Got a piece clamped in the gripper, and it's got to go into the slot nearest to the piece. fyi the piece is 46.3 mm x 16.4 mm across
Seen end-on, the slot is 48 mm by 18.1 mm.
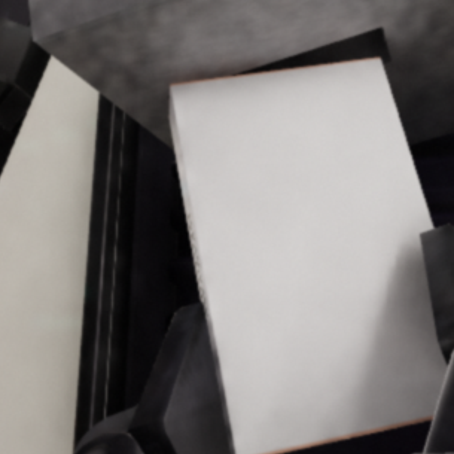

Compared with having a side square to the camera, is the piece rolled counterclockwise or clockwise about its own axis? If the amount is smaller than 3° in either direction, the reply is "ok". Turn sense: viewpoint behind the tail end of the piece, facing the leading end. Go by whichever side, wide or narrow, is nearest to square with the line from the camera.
clockwise
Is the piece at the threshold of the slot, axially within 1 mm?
yes
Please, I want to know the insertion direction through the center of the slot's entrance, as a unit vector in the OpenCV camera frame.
[-0.20, -0.90, 0.39]
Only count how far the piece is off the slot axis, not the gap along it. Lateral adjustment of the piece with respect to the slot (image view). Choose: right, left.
Right
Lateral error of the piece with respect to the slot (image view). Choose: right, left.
Left
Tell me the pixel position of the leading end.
[272, 87]
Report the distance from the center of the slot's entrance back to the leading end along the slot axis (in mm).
0.9
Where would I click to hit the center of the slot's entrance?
[281, 78]
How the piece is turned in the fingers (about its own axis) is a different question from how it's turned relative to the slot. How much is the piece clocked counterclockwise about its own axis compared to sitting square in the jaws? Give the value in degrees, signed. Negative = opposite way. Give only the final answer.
-28
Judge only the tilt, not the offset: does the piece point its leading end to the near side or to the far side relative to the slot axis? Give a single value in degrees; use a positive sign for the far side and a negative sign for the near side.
1
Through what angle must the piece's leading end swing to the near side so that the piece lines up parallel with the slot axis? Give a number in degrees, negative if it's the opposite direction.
1
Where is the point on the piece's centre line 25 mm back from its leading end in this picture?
[298, 192]
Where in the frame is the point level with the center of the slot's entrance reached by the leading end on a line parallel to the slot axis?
[271, 83]
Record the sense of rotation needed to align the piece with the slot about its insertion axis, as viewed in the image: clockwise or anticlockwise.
anticlockwise
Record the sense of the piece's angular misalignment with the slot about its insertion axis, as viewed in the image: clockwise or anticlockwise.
clockwise
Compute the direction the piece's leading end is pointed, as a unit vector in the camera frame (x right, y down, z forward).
[-0.20, -0.89, 0.40]
